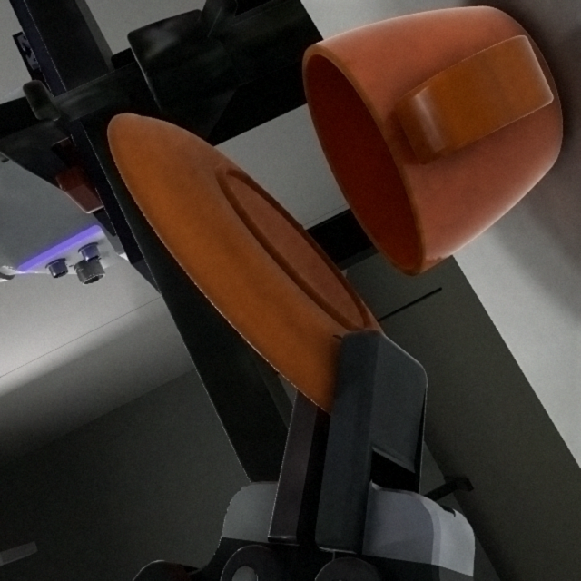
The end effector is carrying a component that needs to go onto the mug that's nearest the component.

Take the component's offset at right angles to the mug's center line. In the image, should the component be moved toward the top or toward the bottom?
Top
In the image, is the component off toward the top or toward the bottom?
Bottom
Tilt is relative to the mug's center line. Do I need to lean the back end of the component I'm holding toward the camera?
Yes.
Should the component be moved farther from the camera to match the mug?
Yes
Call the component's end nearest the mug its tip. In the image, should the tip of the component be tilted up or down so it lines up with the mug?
down
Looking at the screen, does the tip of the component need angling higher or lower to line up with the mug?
Lower
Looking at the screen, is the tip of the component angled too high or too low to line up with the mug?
Too high
